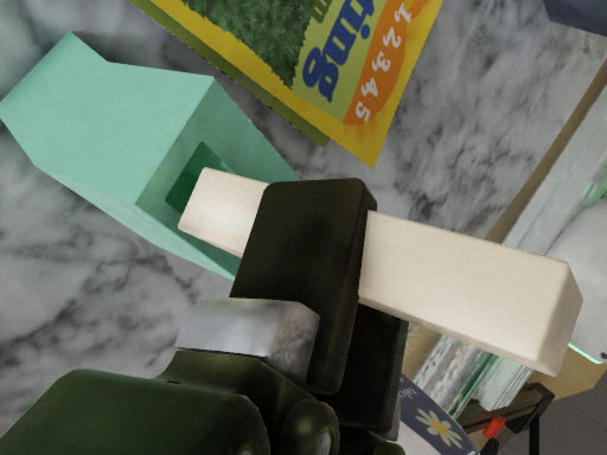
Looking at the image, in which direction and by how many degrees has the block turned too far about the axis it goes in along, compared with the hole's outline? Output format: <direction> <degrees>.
counterclockwise 8.8
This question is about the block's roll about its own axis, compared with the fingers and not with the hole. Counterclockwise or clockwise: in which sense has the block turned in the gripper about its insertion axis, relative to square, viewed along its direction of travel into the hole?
Counterclockwise
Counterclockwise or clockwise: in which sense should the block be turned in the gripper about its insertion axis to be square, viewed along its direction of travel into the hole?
Clockwise
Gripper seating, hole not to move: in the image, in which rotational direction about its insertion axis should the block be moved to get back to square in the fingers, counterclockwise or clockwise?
Clockwise
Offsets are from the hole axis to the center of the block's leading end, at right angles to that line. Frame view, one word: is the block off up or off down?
down
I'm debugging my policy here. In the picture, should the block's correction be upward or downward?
Upward
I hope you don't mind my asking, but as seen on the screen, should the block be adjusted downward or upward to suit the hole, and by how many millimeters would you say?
Upward, 3.2 mm
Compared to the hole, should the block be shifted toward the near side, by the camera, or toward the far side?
Toward the far side, 2.0 mm.
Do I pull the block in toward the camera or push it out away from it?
Push it out away from the camera, 2.0 mm.
